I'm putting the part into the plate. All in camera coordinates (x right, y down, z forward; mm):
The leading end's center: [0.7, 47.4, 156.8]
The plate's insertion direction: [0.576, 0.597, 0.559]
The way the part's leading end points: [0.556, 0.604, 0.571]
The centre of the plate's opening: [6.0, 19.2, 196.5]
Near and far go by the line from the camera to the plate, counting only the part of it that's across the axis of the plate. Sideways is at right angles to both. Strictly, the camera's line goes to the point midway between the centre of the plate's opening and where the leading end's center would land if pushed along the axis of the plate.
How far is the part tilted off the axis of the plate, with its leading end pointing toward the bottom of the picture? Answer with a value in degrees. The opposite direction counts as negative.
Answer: 1
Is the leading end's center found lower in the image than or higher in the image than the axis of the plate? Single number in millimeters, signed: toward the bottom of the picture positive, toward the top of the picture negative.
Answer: 30
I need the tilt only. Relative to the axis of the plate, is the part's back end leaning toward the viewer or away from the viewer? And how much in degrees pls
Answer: Toward, 1 degree
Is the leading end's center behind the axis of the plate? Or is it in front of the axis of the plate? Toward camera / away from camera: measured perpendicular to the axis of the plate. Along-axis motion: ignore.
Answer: In front
